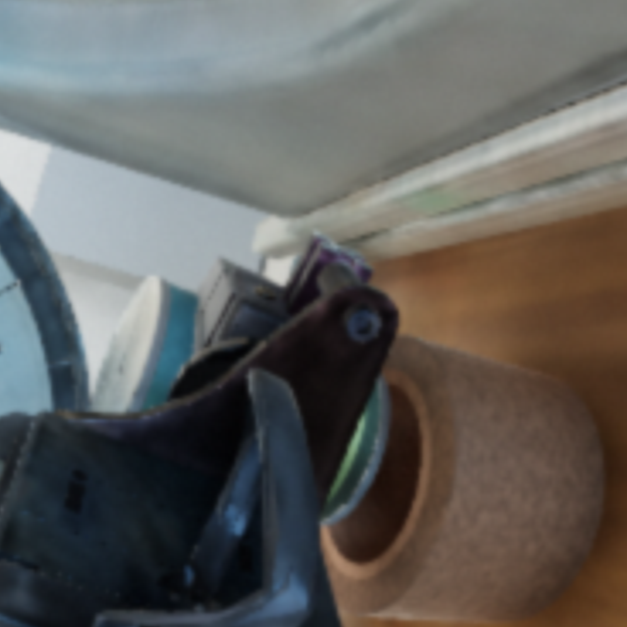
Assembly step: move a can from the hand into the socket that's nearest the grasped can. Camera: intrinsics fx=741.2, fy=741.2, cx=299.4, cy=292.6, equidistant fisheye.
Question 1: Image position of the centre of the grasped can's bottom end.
(337, 442)

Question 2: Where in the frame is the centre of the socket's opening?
(368, 472)

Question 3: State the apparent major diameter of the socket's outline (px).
184 px

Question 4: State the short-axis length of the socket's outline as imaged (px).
91 px

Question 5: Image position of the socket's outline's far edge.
(328, 463)

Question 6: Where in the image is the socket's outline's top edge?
(386, 382)

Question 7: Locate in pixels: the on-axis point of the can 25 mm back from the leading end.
(249, 412)

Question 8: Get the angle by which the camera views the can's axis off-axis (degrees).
60°

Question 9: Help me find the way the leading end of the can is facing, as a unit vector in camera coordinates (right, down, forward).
[0.85, 0.36, 0.39]

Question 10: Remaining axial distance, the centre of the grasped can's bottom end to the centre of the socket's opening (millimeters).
6 mm

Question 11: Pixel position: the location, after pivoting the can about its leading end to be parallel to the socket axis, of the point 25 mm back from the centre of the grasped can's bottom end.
(244, 422)

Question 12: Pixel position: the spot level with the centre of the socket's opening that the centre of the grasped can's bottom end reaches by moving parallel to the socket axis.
(358, 446)

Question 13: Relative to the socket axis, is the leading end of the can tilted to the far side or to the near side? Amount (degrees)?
Far side, 3°

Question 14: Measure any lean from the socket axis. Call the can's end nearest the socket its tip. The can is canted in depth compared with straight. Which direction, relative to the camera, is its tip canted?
Away from the camera

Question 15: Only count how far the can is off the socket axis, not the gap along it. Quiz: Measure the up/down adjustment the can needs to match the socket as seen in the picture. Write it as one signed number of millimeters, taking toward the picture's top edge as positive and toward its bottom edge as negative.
-6 mm

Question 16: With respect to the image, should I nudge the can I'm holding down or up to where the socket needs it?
down

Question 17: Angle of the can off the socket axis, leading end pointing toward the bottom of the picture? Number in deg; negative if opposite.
5

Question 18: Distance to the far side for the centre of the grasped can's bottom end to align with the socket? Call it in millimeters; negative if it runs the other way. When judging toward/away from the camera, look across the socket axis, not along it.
-8

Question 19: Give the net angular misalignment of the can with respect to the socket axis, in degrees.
6°
